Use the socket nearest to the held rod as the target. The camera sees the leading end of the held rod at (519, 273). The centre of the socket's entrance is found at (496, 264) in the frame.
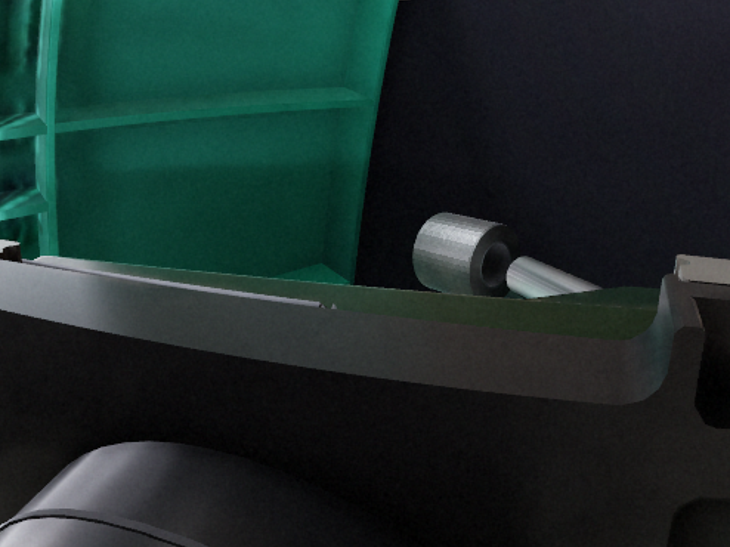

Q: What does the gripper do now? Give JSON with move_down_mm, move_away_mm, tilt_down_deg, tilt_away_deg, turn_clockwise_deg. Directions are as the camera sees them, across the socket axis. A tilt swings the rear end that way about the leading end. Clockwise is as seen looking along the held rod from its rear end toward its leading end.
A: {"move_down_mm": -0.7, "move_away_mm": -1.6, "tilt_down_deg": -7, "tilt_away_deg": 12, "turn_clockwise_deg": 0}
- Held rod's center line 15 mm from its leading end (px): (556, 290)
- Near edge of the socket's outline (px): (482, 261)
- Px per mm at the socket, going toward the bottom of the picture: 3.8
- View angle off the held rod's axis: 43°
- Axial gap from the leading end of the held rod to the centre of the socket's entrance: 6.8 mm
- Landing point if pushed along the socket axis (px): (499, 268)
